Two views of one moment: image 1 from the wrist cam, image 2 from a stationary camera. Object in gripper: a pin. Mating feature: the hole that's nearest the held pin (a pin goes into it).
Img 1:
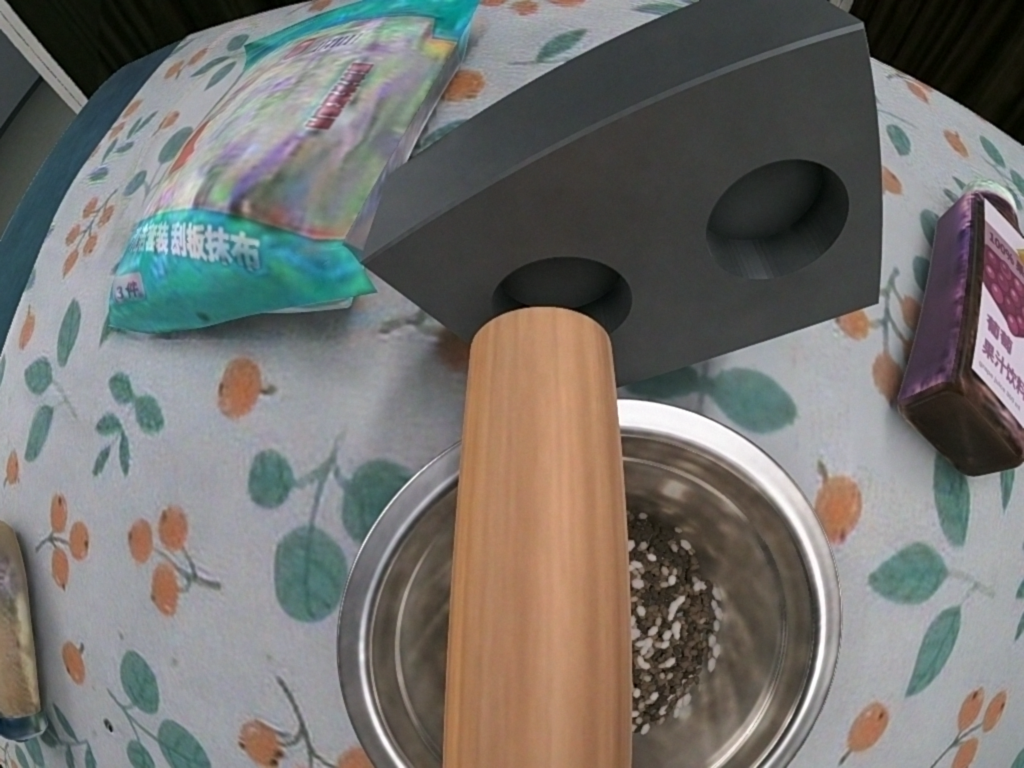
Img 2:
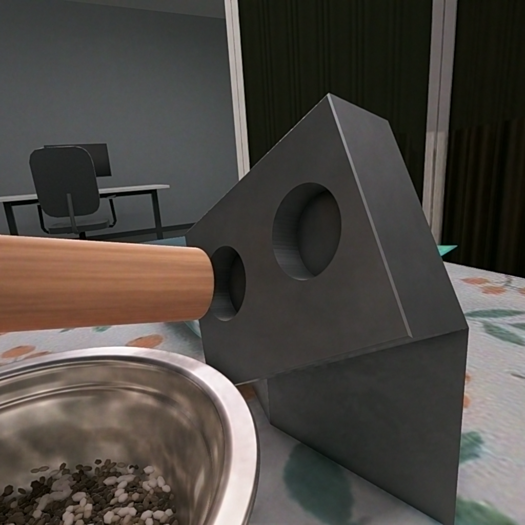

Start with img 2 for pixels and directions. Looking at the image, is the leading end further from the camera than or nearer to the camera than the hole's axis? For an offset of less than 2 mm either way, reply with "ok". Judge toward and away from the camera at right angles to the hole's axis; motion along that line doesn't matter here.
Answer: further
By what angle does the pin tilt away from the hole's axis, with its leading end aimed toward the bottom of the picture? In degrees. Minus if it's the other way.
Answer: 0.1
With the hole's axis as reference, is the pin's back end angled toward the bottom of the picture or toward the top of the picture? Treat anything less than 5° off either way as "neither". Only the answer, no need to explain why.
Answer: neither
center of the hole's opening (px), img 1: x=562, y=307
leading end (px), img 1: x=541, y=348
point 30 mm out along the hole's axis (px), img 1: x=570, y=451
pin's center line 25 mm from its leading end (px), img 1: x=542, y=476
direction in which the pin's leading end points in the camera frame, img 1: [0.02, -0.86, 0.50]
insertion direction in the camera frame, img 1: [0.01, -0.86, 0.50]
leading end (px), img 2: x=197, y=283
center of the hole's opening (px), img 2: x=224, y=283
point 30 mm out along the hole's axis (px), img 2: x=146, y=283
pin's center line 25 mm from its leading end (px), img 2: x=128, y=284
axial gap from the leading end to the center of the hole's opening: 8.9 mm
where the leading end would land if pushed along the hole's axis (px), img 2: x=217, y=283
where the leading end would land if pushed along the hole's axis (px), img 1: x=540, y=312
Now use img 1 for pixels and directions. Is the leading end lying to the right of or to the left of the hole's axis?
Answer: left
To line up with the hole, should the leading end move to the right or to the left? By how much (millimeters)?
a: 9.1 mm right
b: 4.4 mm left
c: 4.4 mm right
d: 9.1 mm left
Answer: c
